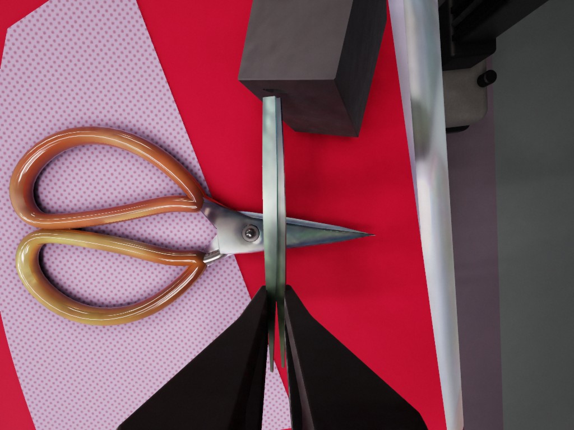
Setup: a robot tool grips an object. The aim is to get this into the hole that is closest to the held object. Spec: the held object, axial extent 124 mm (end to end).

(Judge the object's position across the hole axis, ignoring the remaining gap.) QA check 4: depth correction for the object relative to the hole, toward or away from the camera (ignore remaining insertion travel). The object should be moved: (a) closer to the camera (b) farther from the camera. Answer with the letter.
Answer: b
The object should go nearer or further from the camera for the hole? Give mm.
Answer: Further, 9.0 mm.
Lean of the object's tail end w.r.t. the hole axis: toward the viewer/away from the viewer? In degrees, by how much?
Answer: Away, 7.3°
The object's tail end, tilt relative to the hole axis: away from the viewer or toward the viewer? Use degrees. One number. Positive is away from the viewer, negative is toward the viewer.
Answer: 7.3
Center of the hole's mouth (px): (275, 91)
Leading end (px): (272, 96)
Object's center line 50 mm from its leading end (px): (274, 228)
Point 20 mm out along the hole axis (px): (264, 141)
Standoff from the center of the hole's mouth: 6.0 mm
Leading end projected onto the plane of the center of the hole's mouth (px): (275, 80)
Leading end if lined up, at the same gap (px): (272, 106)
